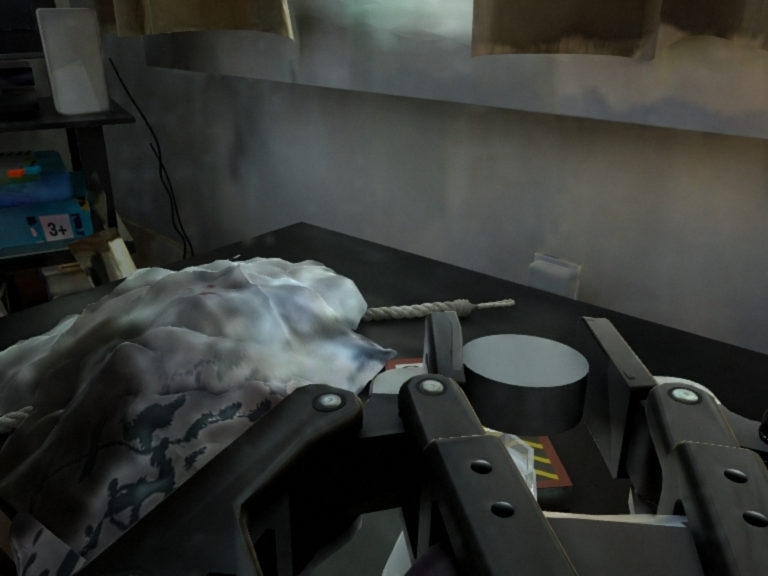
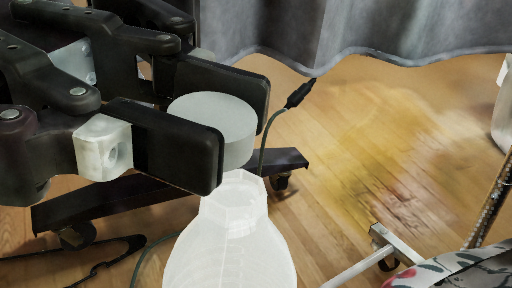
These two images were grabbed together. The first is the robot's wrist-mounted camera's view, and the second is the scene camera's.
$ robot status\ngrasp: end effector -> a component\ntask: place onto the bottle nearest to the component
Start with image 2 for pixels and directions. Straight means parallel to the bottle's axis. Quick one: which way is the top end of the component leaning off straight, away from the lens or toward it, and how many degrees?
Toward the lens, 3.3°

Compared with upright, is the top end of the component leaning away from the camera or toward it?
toward

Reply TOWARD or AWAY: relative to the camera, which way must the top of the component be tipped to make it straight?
AWAY

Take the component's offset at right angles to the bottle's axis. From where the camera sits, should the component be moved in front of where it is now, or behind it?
behind

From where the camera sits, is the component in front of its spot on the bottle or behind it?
in front

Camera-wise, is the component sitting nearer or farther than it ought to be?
nearer

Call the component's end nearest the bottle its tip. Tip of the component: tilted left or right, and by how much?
Left by 3.9°

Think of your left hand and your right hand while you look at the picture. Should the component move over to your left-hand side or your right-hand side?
It should move over to the right-hand side.
